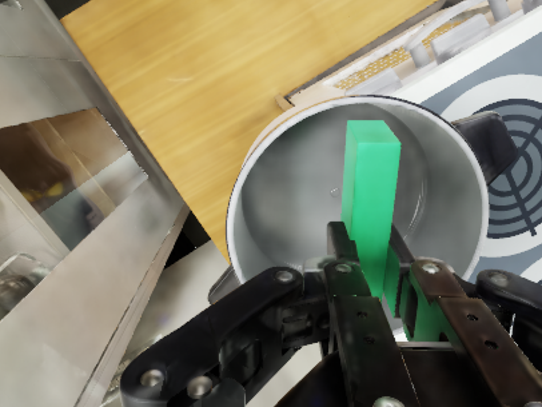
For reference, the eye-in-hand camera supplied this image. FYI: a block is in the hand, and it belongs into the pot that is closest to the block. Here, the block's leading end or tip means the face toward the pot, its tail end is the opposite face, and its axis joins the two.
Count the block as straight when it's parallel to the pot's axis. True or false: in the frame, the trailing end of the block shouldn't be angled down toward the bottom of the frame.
True
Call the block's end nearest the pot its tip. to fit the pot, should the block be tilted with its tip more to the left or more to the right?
left
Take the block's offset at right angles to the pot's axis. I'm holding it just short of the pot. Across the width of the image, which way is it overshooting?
To the left.
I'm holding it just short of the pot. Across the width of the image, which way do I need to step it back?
To the right.
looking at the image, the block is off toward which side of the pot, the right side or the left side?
the left side
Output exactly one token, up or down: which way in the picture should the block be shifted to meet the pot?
down
